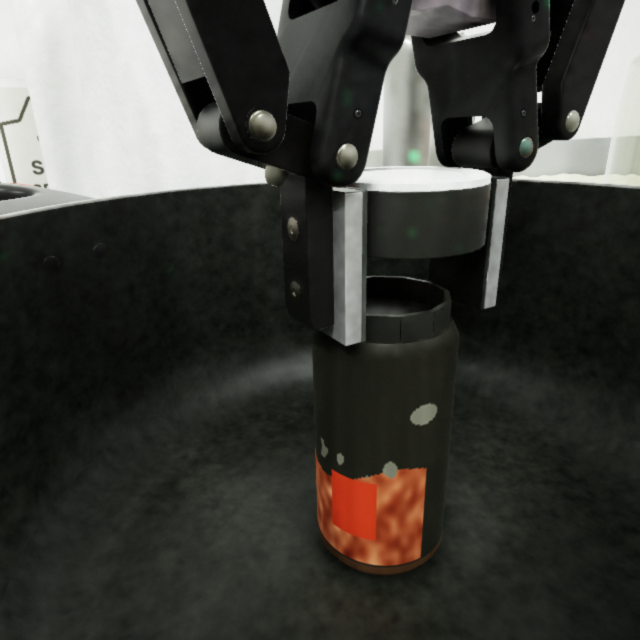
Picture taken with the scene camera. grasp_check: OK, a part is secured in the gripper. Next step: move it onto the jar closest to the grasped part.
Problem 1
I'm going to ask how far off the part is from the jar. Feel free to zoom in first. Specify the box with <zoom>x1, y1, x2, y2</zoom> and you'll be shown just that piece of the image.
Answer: <zoom>260, 130, 570, 440</zoom>
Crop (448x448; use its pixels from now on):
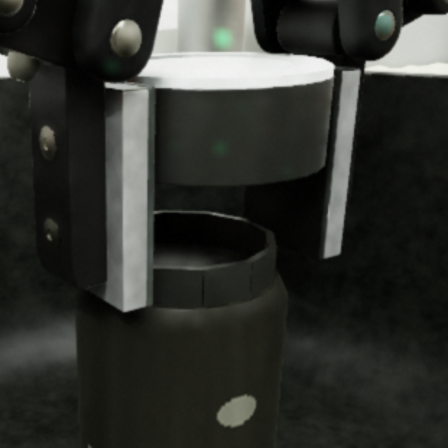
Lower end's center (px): (206,158)
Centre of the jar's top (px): (181,236)
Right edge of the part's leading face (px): (324,159)
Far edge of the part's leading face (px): (205,136)
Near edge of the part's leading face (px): (207,187)
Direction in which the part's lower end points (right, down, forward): [0.02, 0.93, 0.37]
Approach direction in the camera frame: [0.02, 0.93, 0.36]
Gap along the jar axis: 14.8 mm
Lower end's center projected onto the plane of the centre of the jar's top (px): (203,235)

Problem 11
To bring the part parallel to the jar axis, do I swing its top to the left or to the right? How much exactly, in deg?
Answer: 0 degrees

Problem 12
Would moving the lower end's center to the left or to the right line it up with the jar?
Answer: Left

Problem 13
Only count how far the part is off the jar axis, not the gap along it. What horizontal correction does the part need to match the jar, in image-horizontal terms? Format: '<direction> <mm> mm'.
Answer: left 4.2 mm

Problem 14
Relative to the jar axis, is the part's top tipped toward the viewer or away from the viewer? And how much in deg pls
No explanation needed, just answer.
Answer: 0 degrees
